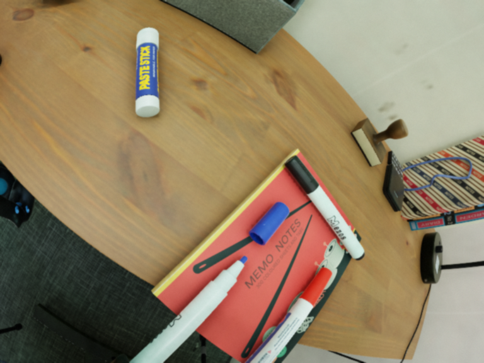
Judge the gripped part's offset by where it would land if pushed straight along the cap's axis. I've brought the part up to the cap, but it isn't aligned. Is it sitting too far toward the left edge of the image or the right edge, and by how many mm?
The right edge, 3 mm

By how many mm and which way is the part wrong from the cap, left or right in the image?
3 mm right

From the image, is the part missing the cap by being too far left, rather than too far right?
No
